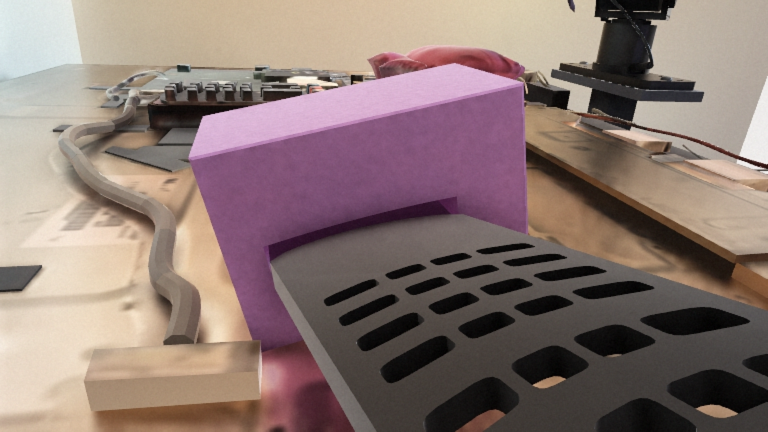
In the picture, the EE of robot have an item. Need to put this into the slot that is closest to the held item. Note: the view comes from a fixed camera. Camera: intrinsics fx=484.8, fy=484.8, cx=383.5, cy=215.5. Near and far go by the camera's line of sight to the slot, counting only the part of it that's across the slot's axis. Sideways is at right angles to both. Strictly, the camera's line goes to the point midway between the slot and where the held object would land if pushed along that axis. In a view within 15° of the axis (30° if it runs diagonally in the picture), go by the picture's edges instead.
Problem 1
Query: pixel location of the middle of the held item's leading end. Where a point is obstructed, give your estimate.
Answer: (363, 240)
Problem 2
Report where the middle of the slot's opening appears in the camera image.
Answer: (365, 232)
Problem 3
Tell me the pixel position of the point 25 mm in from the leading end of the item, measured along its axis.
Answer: (405, 267)
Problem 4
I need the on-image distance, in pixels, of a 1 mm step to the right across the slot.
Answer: 3.9
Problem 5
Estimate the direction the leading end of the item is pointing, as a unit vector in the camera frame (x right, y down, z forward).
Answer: [-0.38, -0.17, 0.91]
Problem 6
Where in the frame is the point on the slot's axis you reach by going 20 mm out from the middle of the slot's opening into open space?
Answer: (386, 270)
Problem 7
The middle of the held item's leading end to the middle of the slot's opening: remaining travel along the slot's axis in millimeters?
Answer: 2.3 mm
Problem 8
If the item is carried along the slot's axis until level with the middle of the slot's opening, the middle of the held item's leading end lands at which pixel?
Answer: (361, 236)
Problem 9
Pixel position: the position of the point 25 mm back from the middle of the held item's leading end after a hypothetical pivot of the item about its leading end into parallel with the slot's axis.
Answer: (390, 293)
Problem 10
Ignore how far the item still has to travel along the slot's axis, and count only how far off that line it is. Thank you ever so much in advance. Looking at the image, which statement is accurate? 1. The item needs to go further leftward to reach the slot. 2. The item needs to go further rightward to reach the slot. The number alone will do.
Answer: 2
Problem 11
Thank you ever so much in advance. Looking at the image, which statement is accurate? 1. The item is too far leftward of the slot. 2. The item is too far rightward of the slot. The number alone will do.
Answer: 1
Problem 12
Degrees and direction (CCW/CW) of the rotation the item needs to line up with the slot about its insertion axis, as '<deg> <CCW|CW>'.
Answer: 5 CCW
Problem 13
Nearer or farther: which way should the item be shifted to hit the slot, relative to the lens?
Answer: Nearer
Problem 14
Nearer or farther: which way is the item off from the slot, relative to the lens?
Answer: Farther
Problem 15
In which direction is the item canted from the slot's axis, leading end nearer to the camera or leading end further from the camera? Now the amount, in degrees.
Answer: further, 8 degrees
